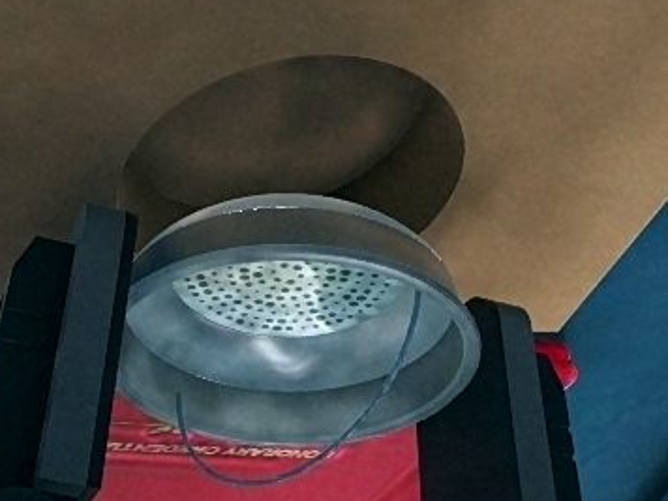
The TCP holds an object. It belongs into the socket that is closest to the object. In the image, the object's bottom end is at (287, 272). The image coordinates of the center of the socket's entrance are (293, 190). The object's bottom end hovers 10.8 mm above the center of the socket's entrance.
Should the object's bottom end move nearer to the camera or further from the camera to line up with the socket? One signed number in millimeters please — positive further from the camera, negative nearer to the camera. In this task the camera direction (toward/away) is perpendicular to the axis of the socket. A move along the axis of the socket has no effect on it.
-5
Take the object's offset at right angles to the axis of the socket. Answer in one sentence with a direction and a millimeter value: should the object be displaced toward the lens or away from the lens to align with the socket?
It should be displaced 5 mm toward the lens.
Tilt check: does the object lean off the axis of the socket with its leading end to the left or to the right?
Right
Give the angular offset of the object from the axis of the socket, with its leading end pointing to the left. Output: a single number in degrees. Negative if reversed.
-11
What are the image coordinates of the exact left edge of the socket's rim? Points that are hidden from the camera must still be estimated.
(123, 234)
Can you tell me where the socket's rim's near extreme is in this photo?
(262, 63)
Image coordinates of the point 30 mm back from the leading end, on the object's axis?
(287, 468)
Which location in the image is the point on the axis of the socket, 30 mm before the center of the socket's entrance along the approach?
(339, 363)
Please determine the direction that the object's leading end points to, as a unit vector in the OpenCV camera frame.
[0.02, -0.77, 0.64]
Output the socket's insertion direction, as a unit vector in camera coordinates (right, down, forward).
[-0.17, -0.74, 0.65]
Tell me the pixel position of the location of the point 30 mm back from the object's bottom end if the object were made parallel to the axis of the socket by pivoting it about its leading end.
(334, 462)
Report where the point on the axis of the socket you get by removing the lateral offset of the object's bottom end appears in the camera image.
(308, 247)
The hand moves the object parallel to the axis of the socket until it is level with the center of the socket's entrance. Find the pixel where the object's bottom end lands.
(273, 215)
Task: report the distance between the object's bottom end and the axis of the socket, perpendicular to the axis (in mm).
6 mm
